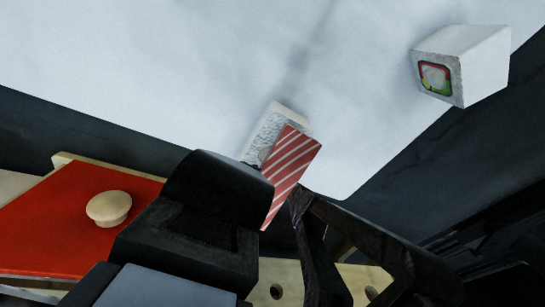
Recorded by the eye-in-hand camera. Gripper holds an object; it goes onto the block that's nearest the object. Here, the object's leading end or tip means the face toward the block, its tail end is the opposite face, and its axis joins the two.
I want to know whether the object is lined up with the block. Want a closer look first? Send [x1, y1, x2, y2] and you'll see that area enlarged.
[140, 50, 350, 260]
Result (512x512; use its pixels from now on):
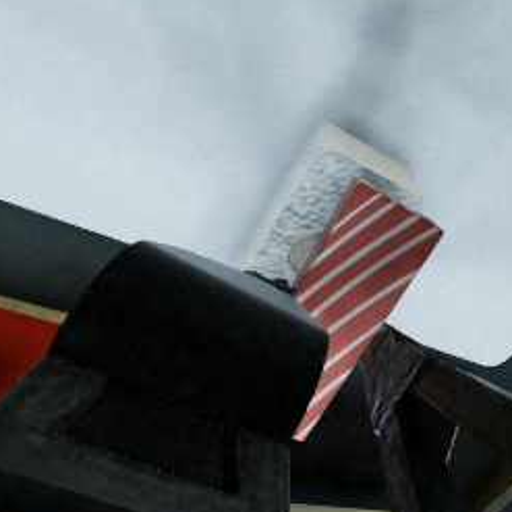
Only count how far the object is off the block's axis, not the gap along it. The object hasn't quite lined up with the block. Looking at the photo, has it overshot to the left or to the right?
It has overshot to the right.
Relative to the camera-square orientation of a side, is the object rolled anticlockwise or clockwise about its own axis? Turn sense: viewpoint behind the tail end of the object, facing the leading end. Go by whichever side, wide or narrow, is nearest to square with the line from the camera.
clockwise
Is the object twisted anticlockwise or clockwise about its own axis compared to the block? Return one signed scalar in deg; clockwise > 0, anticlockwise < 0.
0
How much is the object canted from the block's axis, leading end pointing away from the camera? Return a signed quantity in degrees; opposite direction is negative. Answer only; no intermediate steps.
16
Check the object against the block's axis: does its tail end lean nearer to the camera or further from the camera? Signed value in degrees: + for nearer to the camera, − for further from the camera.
16
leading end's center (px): [326, 309]
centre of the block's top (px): [315, 259]
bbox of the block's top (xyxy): [221, 142, 427, 341]
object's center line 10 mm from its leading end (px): [327, 326]
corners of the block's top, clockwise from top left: [319, 142], [427, 201], [313, 341], [221, 308]
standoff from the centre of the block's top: 21.8 mm
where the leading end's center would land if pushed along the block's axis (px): [323, 263]
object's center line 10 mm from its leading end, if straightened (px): [327, 335]
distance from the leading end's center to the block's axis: 3.1 mm
